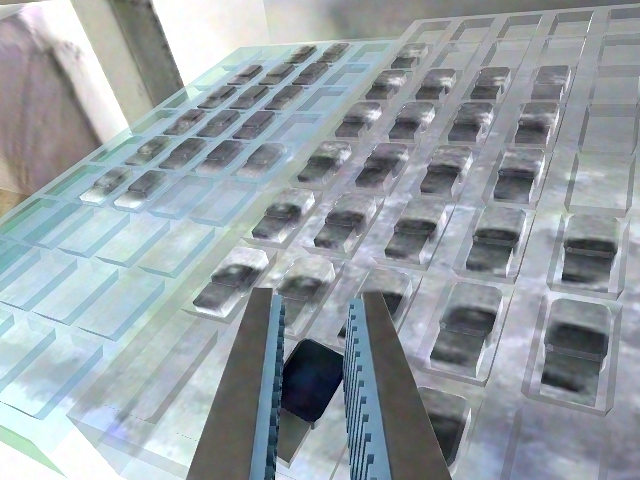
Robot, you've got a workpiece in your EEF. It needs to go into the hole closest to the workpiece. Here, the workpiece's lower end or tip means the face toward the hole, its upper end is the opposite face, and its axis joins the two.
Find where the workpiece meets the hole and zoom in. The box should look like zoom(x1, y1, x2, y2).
zoom(170, 220, 430, 480)
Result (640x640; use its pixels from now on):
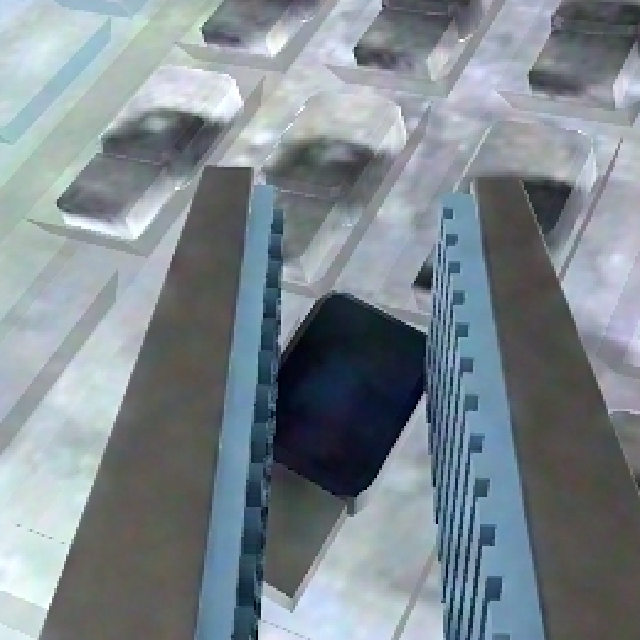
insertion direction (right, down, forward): [0.21, 0.77, 0.60]
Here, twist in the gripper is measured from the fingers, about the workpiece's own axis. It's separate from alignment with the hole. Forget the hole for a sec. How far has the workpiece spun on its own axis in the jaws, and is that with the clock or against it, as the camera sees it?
29 degrees with the clock
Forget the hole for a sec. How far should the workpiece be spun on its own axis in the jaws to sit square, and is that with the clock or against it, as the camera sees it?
29 degrees against the clock
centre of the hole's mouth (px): (367, 477)
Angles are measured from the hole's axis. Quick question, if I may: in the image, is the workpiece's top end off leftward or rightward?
It is off 9° rightward.
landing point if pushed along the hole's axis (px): (328, 485)
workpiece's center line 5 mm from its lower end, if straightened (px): (304, 425)
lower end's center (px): (316, 455)
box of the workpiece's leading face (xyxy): [195, 319, 434, 615]
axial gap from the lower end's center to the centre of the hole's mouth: 5 mm
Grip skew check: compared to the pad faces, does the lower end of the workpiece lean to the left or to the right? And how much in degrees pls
1 degree right
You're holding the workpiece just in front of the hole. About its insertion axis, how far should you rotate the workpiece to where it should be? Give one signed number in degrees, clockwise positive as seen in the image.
-4°
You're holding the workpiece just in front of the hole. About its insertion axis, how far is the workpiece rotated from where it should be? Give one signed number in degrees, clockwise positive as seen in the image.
+4°
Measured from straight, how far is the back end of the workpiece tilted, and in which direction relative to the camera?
17°, toward the camera
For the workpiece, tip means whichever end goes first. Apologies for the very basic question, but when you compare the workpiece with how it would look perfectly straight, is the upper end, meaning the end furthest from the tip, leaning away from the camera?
No
